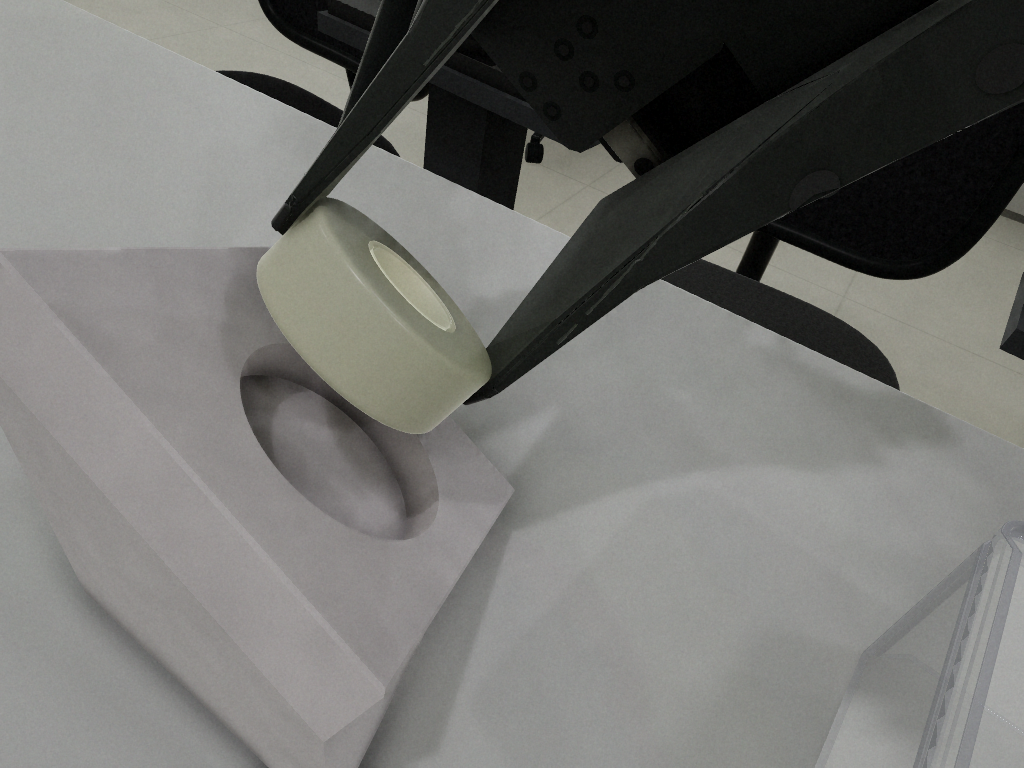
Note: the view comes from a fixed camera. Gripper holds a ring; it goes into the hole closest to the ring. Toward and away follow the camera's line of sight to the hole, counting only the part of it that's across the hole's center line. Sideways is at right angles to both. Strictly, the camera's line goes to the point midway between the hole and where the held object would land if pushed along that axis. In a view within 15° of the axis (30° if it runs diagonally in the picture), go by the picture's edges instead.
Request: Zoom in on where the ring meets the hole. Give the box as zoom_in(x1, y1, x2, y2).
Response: zoom_in(30, 210, 550, 730)
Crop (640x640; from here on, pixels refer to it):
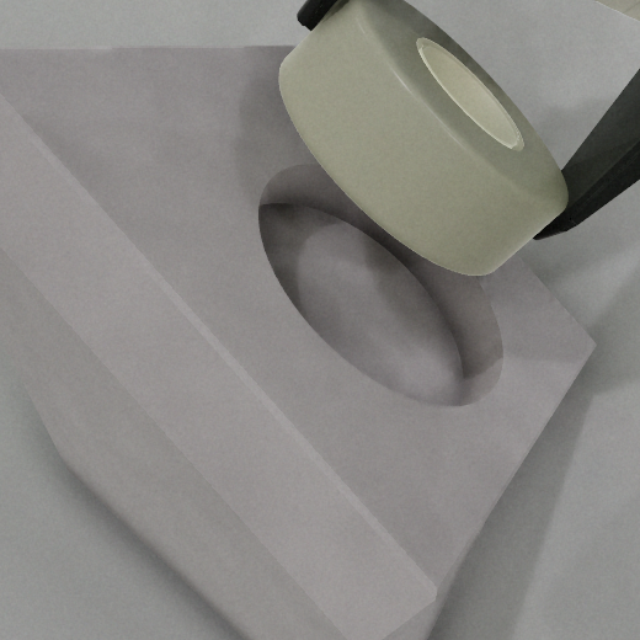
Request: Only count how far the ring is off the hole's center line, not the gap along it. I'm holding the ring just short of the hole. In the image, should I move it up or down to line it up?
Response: down
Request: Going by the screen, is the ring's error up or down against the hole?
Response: The error is up on the screen.
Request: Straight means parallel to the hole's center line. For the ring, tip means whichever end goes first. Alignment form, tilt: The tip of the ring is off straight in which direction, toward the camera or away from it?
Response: The tip is off straight by 5° toward the camera.
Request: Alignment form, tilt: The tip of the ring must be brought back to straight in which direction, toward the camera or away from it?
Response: The tip must be brought back 5° away from the camera.
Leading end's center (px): x=394, y=166
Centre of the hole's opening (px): x=392, y=278
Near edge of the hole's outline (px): x=332, y=348
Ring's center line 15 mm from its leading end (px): x=459, y=106
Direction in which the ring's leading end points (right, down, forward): [-0.74, 0.64, 0.20]
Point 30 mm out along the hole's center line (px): x=514, y=163
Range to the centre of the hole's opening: 14.6 cm
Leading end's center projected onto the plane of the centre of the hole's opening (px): x=341, y=220
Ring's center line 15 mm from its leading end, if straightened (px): x=455, y=105
